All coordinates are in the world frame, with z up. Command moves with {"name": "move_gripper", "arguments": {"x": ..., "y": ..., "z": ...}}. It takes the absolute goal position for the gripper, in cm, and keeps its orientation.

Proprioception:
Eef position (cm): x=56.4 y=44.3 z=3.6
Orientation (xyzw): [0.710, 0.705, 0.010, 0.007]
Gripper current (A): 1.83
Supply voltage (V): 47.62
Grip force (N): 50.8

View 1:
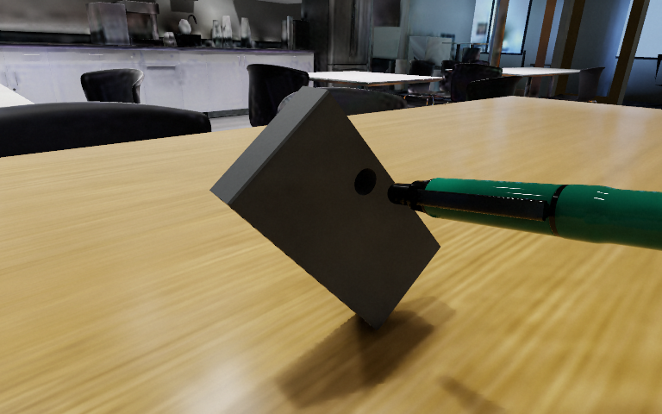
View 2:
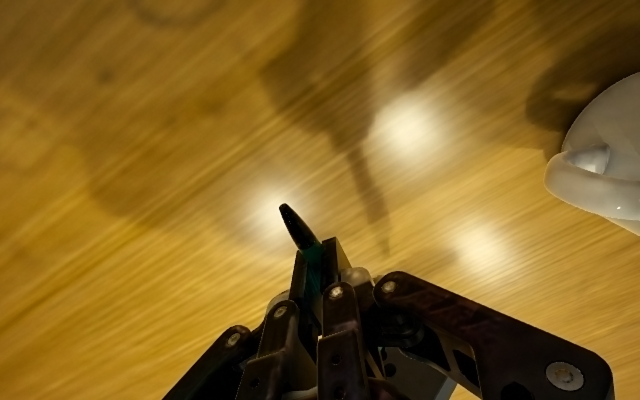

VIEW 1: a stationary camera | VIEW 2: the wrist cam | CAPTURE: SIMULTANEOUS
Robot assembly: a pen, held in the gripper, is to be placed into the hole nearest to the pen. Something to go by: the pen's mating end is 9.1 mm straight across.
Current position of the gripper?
x=56.4 y=44.3 z=3.6
